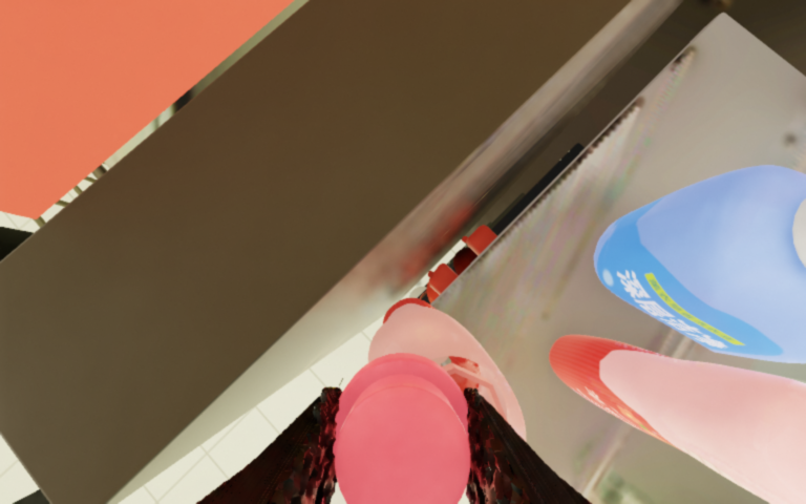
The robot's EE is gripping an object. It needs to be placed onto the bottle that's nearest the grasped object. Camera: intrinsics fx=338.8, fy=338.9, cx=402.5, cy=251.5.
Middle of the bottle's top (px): x=455, y=423
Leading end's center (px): x=402, y=420
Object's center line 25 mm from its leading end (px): x=402, y=455
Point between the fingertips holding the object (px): x=402, y=407
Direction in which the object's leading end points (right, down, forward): [-0.01, 0.20, 0.98]
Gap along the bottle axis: 2.4 mm
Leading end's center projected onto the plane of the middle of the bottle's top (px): x=402, y=417
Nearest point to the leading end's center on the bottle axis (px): x=456, y=426
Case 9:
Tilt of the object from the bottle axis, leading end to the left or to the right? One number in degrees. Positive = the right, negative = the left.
-1
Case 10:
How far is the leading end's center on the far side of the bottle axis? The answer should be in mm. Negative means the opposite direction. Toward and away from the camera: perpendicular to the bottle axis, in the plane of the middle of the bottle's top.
-4.3
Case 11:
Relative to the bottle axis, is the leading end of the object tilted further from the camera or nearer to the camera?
Further
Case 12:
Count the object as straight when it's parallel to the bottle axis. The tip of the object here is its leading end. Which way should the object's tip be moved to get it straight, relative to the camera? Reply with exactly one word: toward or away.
toward
